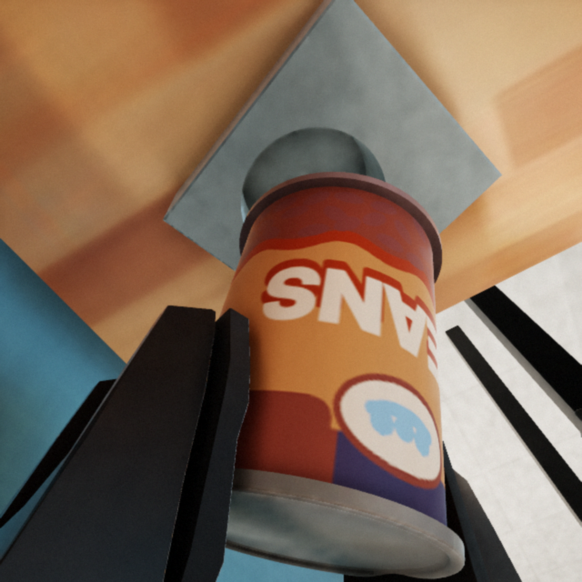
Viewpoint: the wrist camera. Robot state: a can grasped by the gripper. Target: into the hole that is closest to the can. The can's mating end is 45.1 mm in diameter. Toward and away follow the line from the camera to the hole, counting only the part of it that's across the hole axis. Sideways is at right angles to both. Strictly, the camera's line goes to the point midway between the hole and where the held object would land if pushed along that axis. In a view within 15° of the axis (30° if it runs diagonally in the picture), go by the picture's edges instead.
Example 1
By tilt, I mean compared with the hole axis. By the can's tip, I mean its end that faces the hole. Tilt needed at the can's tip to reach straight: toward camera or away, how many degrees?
Away, 13°
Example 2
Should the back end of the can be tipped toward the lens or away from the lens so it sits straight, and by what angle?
Toward the lens, 13°
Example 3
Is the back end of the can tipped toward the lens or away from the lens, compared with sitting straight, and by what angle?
Away from the lens, 13°
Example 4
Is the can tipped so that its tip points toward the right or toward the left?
Its tip points toward the right.
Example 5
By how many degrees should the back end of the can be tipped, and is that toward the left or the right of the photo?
22°, toward the right.
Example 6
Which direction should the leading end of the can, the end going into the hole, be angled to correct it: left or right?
left
